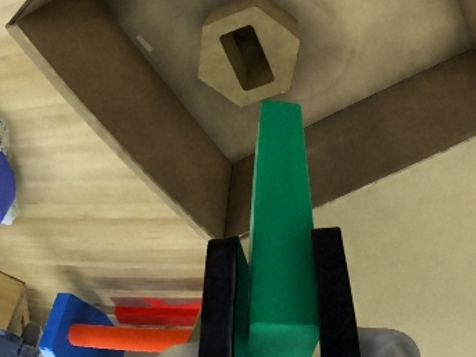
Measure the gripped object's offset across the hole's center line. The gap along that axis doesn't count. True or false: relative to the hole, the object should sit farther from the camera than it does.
False

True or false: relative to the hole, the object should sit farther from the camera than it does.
False

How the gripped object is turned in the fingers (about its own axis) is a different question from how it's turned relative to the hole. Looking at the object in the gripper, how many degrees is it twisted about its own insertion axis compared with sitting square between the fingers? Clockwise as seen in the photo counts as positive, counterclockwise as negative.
15°

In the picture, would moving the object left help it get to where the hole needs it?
Yes

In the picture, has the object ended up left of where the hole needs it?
No

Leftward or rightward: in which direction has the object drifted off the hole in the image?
Rightward

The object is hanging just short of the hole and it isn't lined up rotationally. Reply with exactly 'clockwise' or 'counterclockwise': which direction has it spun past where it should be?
clockwise

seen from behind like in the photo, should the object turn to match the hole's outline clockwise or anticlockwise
anticlockwise
